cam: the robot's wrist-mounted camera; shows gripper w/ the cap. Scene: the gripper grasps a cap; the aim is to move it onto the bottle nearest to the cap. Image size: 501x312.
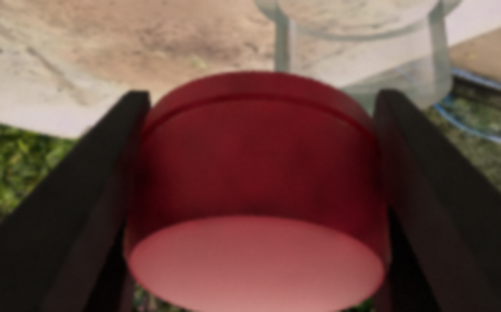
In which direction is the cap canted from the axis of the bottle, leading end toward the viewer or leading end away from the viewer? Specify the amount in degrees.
Away, 14°

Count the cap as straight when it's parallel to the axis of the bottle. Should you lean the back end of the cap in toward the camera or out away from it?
away

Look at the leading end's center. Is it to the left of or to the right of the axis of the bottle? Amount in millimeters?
Left, 14.1 mm

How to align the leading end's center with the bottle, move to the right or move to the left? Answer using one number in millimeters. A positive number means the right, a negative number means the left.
+14.1

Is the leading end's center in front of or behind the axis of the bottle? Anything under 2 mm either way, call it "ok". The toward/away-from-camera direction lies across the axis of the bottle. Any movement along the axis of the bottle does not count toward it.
ok

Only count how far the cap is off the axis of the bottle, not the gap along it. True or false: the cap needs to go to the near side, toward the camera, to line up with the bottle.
False
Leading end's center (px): (259, 143)
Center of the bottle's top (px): (361, 87)
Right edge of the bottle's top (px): (452, 89)
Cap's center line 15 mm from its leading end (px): (256, 252)
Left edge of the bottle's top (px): (272, 86)
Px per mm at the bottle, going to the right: 7.1
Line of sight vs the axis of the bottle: 67°
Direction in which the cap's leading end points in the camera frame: [0.05, -0.70, 0.72]
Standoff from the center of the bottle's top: 9.0 mm
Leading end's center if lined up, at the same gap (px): (363, 149)
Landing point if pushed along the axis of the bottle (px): (261, 82)
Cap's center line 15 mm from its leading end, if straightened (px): (254, 261)
